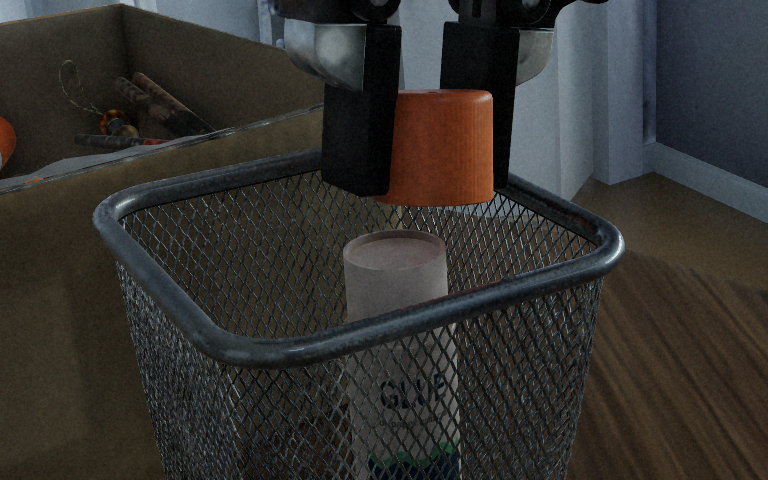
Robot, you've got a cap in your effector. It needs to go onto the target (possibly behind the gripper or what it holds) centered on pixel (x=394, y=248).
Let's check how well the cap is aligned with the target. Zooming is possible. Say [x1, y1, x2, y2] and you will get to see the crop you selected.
[280, 20, 620, 360]
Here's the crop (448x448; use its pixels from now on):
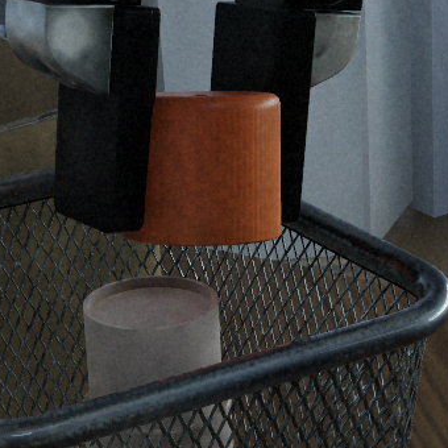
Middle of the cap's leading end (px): (201, 235)
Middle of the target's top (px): (150, 301)
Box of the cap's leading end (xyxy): [121, 225, 280, 246]
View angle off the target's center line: 66.1 degrees
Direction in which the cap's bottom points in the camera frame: [0.01, 0.99, 0.17]
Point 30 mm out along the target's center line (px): (140, 138)
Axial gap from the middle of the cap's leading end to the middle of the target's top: 11.1 mm
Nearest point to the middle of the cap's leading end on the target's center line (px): (146, 242)
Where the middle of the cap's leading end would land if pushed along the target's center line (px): (203, 293)
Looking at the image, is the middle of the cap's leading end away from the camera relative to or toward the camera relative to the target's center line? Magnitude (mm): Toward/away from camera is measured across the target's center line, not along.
Away, 2.1 mm
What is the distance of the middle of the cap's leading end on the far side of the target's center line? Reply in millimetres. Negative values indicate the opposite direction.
+2.1
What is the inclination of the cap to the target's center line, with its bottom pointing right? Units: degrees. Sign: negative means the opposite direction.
-2.6
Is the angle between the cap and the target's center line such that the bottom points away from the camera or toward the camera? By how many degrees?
Toward, 13.9 degrees
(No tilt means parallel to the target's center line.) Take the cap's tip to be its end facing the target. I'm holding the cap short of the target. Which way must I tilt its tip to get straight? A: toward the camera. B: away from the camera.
B
